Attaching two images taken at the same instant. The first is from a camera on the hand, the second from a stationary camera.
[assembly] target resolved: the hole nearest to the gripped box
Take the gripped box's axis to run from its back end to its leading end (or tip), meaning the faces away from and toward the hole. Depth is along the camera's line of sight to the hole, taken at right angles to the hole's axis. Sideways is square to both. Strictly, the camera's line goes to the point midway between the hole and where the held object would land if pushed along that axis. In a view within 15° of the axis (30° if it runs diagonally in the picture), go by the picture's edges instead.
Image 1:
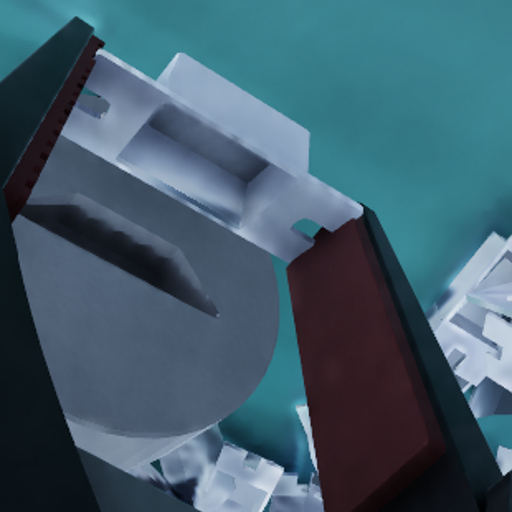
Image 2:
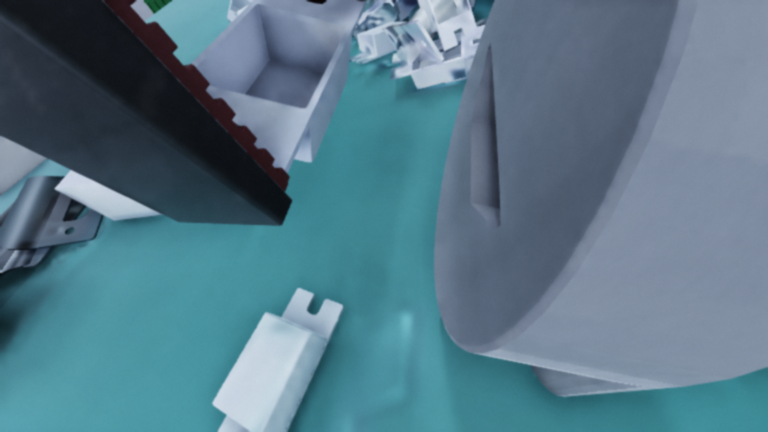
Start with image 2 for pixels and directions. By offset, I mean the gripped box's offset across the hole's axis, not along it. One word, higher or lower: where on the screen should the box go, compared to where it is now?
lower
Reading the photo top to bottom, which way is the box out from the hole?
Toward the top
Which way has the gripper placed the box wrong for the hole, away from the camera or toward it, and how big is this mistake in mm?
Toward the camera, 6.1 mm.
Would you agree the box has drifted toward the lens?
Yes
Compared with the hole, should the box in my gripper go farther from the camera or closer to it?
It should go farther from the camera.
